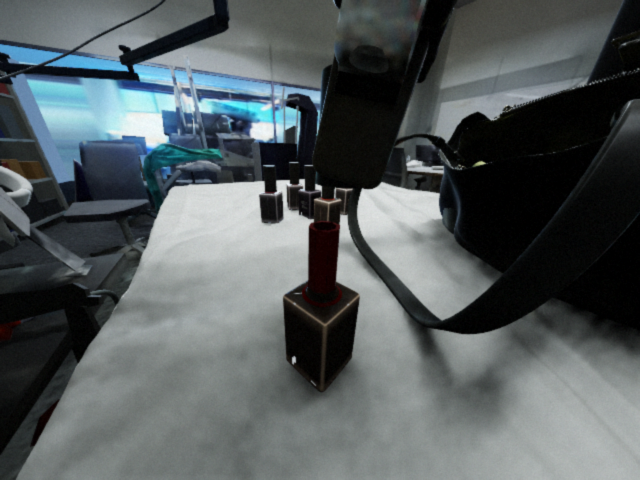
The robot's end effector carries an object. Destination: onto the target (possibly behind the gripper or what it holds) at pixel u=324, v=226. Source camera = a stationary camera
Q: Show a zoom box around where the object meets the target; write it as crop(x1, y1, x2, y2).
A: crop(300, 160, 400, 260)
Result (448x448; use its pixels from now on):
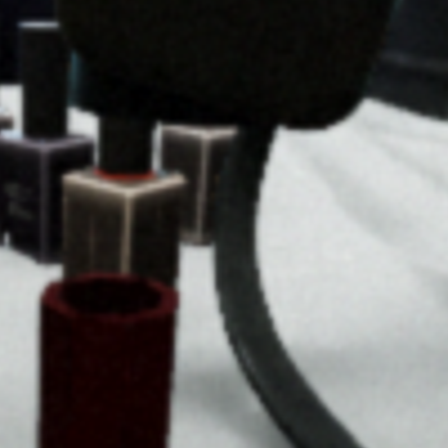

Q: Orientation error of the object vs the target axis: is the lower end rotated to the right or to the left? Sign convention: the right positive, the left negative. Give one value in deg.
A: -2.0

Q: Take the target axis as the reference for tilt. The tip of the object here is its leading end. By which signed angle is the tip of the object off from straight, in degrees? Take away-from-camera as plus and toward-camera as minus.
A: -2.9°

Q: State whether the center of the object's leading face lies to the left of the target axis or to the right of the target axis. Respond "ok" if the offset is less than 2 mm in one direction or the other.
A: right

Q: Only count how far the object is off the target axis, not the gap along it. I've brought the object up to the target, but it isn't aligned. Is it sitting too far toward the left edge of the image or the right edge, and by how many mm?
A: The right edge, 4 mm

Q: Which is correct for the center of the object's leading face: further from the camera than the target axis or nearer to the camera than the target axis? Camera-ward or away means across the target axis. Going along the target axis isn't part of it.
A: further
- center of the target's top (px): x=110, y=295
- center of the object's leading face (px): x=168, y=113
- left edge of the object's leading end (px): x=69, y=105
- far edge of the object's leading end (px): x=166, y=103
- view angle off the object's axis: 83.8°
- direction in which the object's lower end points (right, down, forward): [-0.07, 0.93, 0.36]
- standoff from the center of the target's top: 15 mm
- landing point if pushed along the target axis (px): x=157, y=283
